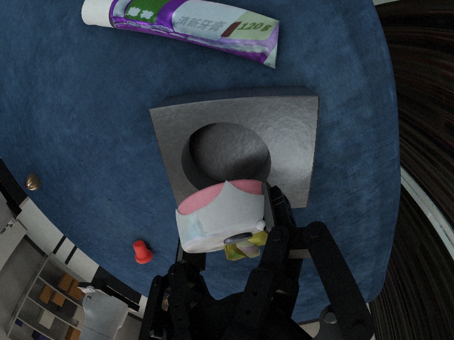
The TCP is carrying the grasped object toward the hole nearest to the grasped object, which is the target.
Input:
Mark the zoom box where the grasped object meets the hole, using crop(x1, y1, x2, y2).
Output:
crop(120, 100, 330, 310)
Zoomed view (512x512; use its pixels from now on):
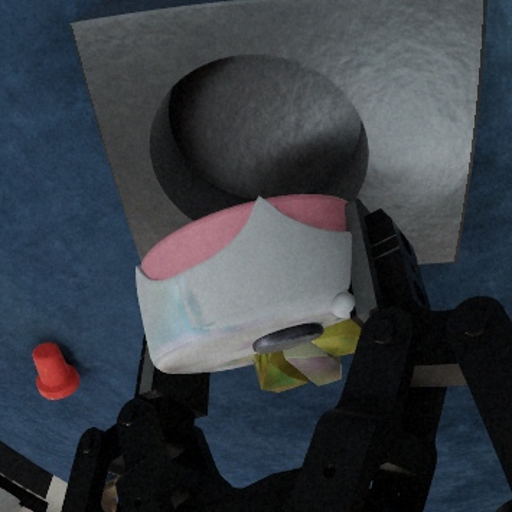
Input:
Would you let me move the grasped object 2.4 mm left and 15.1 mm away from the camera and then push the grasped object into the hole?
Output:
No. That move goes the wrong way. Tilt the grasped object's tail end 23° left and 25° towards the camera, pivoting on its leading end. Shift the grasped object 2.4 mm left and 15.1 mm towards the camera. Then push it straight in.
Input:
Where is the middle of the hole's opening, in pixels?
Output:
(257, 159)
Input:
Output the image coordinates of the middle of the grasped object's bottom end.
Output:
(250, 248)
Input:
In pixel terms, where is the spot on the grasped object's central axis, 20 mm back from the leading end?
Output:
(269, 310)
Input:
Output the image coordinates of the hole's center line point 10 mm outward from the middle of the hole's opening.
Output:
(254, 176)
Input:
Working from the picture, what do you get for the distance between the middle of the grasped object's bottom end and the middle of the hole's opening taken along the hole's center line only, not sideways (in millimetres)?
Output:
25.6
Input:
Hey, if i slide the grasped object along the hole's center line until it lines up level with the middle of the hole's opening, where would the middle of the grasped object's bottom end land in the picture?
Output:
(258, 197)
